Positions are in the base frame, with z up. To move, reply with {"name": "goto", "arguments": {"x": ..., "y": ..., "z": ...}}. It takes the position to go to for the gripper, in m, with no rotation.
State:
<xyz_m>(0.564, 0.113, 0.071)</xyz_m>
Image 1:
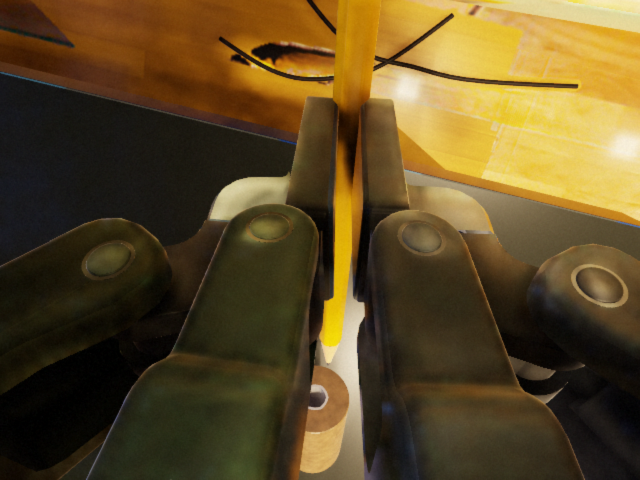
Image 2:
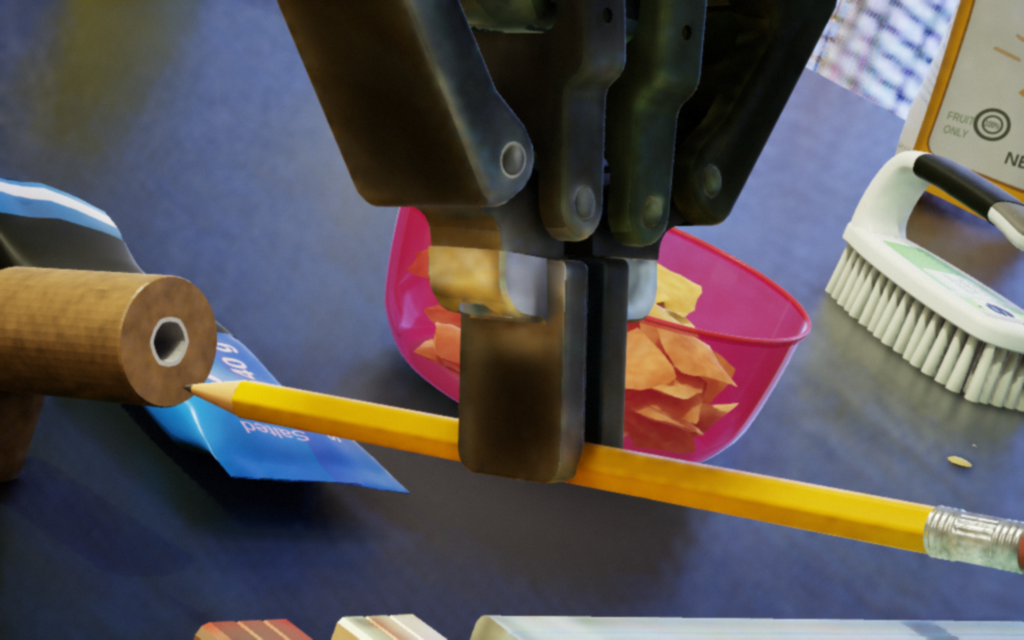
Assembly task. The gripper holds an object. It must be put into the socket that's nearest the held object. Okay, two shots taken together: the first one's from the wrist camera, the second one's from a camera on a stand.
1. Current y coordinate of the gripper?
0.113
